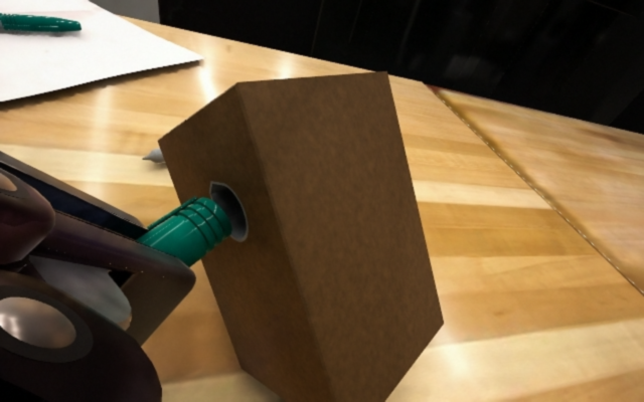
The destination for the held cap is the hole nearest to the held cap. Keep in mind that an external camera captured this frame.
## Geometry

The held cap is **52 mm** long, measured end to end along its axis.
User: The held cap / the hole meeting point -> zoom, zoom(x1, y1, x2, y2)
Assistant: zoom(100, 120, 260, 280)
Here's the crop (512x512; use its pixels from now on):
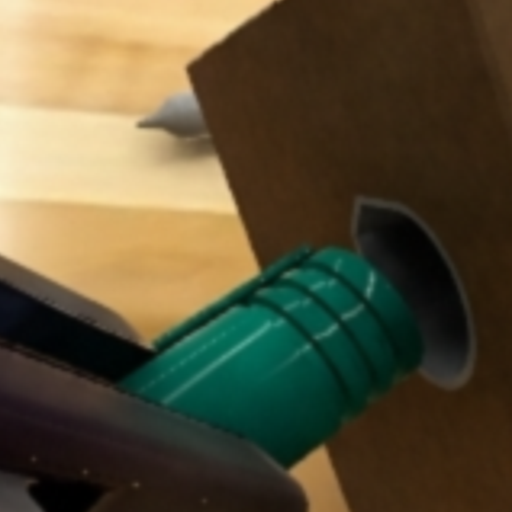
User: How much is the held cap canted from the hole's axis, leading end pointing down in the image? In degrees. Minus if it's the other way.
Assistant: -15.1
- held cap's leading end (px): (368, 301)
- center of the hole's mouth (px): (409, 287)
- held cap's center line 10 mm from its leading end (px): (262, 378)
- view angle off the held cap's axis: 68.9°
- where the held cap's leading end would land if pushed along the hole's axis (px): (410, 285)
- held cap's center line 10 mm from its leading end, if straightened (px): (243, 347)
